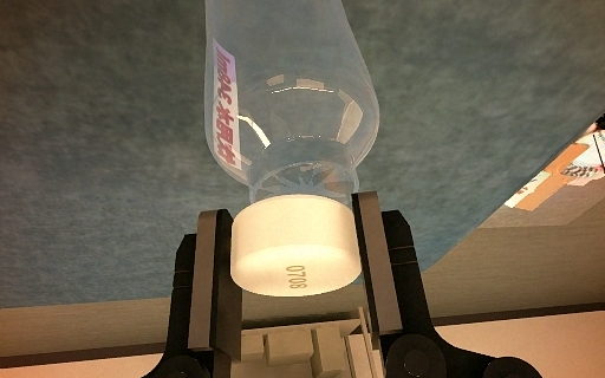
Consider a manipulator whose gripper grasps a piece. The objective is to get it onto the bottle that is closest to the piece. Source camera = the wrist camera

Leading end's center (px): (294, 223)
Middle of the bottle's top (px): (308, 216)
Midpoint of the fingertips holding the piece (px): (293, 233)
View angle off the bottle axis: 61 deg
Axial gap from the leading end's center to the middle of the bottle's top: 3 mm
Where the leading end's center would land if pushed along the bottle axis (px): (292, 215)
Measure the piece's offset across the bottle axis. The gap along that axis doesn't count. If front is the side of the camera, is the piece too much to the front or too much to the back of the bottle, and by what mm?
Too much to the front, 2 mm.
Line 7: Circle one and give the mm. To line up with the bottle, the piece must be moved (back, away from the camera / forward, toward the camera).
Back, away from the camera, 2 mm
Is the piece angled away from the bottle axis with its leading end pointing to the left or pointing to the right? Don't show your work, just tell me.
Right
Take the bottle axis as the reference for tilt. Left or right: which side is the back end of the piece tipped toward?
Left
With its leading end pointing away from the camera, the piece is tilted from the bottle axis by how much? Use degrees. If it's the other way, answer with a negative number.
-1
